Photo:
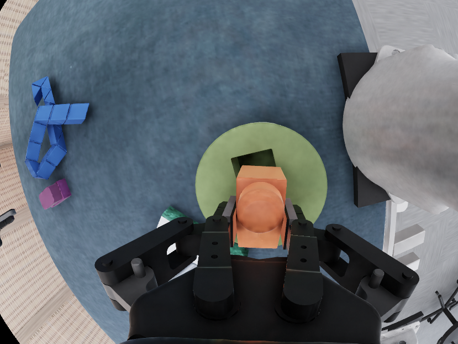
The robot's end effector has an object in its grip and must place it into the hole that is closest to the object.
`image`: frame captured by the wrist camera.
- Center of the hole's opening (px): (260, 191)
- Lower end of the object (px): (259, 203)
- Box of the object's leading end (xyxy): [240, 165, 281, 237]
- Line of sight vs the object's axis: 22 degrees
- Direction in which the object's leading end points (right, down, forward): [0.03, -0.19, 0.98]
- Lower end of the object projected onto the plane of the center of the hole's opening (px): (260, 202)

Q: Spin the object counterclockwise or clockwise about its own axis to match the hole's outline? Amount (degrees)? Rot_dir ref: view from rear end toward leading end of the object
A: 16 degrees counterclockwise

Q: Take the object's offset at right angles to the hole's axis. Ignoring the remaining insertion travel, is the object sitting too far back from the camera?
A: Yes.

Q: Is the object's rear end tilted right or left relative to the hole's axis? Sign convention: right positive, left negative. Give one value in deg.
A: 0
